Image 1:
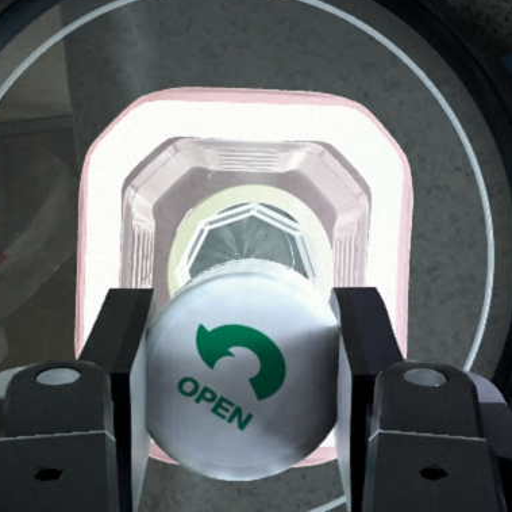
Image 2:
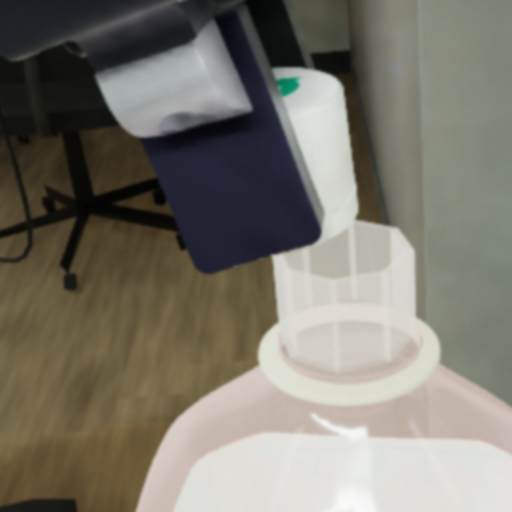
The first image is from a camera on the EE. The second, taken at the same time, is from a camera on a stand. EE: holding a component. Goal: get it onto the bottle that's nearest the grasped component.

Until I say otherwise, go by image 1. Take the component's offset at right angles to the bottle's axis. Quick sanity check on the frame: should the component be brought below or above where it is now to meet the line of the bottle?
Above
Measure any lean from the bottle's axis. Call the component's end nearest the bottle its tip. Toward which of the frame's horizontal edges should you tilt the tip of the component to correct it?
Toward the bottom edge
